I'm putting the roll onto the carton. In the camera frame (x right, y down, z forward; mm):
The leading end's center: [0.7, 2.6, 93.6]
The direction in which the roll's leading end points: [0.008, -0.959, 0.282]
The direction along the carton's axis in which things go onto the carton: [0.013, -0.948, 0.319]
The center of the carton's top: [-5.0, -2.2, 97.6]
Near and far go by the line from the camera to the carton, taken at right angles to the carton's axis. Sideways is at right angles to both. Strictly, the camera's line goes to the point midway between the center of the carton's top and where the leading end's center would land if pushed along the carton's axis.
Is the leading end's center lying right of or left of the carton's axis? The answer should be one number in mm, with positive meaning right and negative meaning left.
5.7
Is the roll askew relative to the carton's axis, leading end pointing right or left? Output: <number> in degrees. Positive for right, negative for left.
0
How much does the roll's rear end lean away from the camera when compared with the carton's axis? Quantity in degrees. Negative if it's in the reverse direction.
2
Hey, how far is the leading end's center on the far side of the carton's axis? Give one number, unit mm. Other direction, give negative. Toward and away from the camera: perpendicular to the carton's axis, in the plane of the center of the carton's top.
-2.4
